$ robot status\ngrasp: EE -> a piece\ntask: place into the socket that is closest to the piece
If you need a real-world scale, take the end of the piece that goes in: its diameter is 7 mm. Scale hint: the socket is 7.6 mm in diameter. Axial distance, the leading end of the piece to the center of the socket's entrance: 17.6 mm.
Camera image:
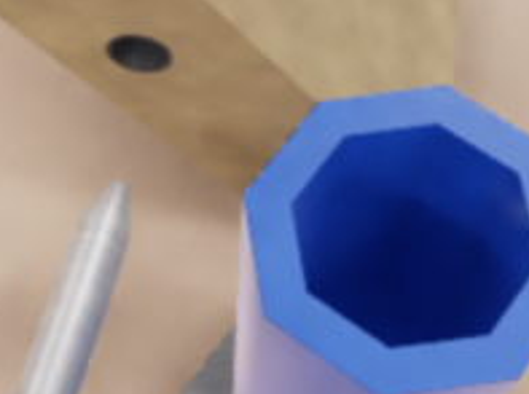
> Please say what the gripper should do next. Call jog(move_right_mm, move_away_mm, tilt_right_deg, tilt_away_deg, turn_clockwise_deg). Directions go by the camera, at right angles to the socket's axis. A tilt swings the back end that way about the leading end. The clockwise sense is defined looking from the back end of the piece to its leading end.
jog(-0.7, -3.4, 7, 5, 0)
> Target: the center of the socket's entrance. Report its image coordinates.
[139, 54]
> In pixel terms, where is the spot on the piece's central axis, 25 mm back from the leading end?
[59, 358]
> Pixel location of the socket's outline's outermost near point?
[142, 38]
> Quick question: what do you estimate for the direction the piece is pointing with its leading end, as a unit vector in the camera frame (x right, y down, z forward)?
[0.27, -0.86, 0.44]
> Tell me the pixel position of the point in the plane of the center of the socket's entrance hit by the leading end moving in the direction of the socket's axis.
[142, 68]
